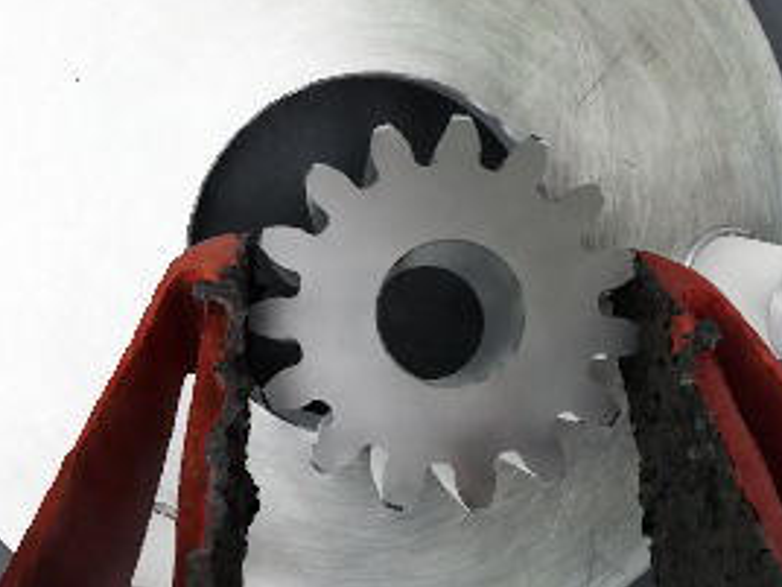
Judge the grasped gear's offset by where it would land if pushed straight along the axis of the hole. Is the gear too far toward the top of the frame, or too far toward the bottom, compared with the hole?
Too far toward the bottom
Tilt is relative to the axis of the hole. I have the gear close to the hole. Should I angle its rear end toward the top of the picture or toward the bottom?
Bottom
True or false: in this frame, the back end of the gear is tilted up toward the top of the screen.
True
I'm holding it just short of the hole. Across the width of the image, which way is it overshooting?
To the right.
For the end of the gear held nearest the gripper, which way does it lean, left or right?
left
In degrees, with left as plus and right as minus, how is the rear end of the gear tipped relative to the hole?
+5°
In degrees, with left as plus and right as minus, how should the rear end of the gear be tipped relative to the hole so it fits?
-5°
